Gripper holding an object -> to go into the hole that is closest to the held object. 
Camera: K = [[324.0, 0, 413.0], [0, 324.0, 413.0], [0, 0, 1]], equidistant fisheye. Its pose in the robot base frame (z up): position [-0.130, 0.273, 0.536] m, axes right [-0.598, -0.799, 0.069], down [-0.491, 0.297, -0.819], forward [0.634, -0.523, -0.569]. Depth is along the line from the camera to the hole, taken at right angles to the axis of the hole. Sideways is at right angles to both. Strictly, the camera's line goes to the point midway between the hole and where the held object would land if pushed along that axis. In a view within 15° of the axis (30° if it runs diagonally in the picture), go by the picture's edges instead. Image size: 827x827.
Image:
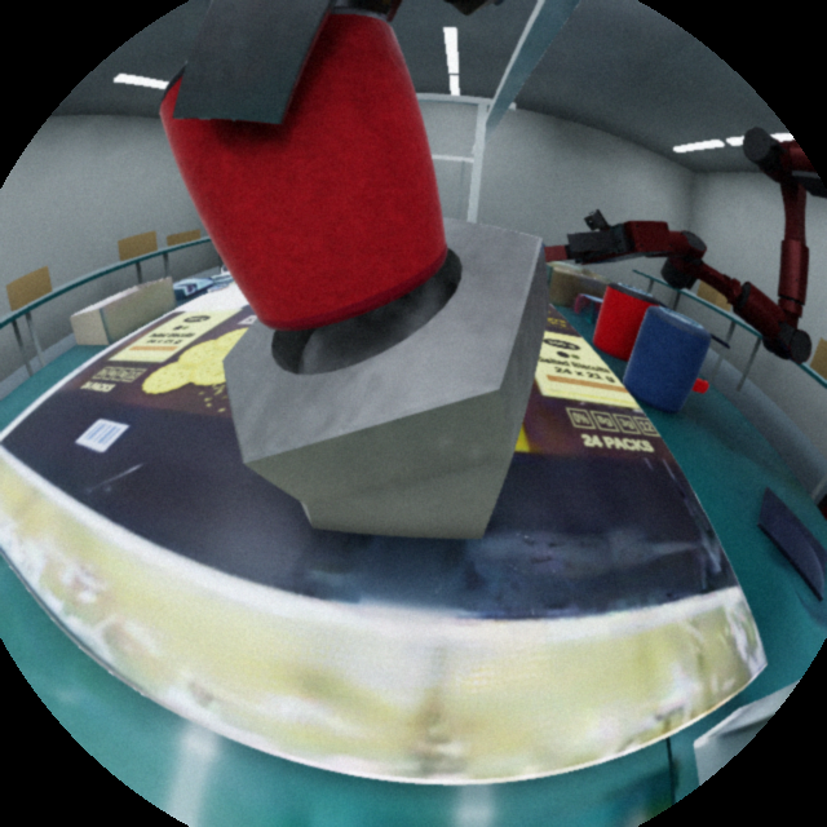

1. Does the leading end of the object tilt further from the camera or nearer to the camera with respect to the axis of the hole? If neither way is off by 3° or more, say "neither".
neither
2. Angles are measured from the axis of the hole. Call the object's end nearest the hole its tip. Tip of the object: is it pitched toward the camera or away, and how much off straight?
Toward, 2°
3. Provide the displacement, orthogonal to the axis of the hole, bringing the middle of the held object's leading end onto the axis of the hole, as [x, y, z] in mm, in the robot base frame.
[-4.5, 2.1, -1.2]
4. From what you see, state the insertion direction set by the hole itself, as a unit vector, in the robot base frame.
[0.00, -0.49, -0.87]
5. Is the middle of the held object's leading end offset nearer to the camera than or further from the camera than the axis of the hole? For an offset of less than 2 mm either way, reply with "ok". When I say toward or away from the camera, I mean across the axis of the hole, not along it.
further
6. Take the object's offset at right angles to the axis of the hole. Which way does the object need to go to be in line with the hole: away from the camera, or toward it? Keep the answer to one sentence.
It needs to go toward the camera.
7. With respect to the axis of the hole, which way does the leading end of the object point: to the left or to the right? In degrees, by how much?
left, 8°
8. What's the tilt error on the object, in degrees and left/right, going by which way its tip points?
8° left
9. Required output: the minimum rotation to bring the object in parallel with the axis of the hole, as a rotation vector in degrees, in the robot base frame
[-8, 1, 0]
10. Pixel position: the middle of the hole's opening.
(358, 294)
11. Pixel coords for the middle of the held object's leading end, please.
(349, 274)
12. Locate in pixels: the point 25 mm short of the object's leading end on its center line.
(326, 213)
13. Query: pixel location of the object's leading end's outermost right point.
(439, 242)
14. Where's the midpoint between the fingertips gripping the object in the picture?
(268, 128)
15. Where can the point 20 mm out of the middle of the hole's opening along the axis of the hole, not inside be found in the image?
(333, 250)
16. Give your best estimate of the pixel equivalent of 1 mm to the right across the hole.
2.7
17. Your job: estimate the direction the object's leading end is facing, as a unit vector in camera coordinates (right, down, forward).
[0.22, 0.65, 0.73]
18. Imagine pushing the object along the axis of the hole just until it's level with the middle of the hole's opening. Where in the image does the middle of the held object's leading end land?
(357, 288)
